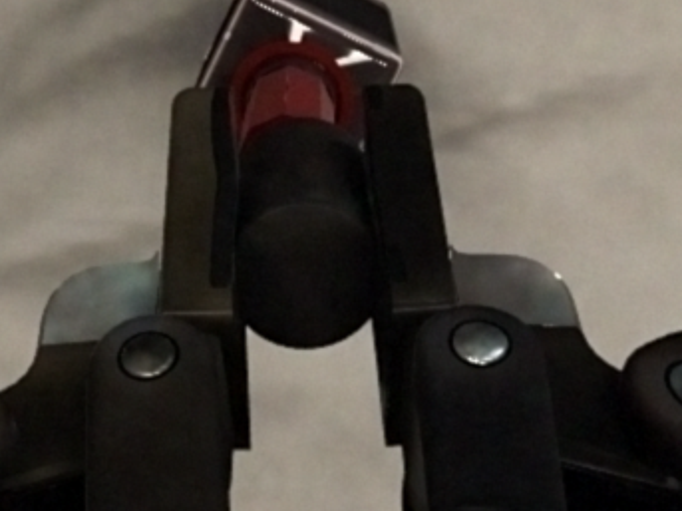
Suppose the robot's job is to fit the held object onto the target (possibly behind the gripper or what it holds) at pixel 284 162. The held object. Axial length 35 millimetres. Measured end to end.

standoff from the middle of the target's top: 1.7 mm
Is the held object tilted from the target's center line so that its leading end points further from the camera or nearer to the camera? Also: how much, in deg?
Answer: further, 1°
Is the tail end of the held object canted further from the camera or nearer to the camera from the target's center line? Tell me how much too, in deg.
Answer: nearer, 1°
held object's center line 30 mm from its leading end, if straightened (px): (303, 263)
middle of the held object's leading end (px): (303, 180)
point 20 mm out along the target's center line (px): (282, 211)
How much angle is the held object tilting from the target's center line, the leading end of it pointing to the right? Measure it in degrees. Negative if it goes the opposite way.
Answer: 0
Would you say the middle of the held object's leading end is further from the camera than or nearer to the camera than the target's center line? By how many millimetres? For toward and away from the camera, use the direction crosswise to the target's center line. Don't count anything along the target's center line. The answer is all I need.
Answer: further, 1.8 mm
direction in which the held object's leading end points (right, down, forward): [-0.05, -0.27, 0.96]
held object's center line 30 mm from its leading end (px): (305, 260)
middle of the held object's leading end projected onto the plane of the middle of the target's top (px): (303, 176)
